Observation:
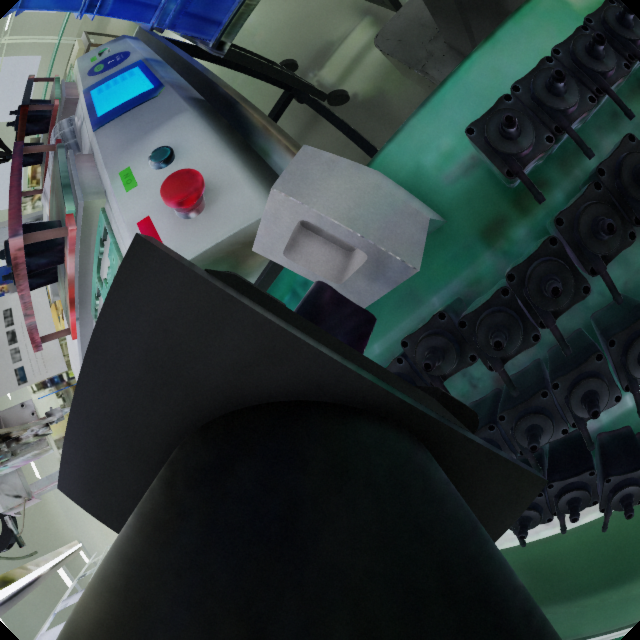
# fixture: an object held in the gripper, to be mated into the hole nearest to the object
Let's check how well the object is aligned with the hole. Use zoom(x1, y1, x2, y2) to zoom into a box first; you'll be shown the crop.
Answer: zoom(210, 160, 490, 440)
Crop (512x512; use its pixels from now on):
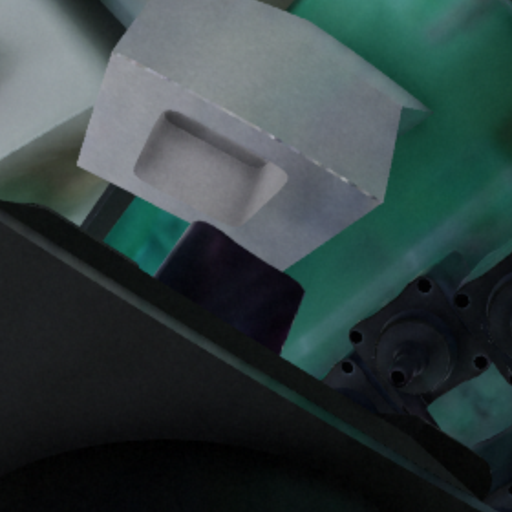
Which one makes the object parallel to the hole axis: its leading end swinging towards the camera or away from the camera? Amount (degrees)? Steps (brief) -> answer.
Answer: If it were straight, the object would be seen about 64° from end-on
It's seen about 63° from end-on
Its back end leans 64 - 63 = 1° towards the camera, so its leading end points away from the camera
Answer: Towards, 1°
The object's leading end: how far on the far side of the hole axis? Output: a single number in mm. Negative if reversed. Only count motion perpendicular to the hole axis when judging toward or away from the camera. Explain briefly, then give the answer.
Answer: Leading end at (231, 274), hole at (205, 174)
Gap along the axis ≈ 29.9 mm
Pushed straight in, it lands at (260, 197)
Its miss has a component of 0.6 px away from the camera
Scale that way ≈ 1.75 px/mm
Offset = 0.6 / 1.75 = 0.3 mm
Answer: 0.3
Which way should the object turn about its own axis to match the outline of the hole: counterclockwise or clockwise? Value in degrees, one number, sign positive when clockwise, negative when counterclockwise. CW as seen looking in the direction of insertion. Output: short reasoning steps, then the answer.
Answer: Across its leading end, its midline runs from (178, 240) to (283, 308)
Matched to the hole, that would run from (179, 239) to (281, 309)
So it's rolled about 3° counterclockwise
Answer: 3
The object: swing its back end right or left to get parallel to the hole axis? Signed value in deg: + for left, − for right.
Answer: -8
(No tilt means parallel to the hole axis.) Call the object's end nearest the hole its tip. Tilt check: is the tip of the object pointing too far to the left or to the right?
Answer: right
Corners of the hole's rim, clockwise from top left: (164, 104), (294, 175), (237, 230), (129, 174)
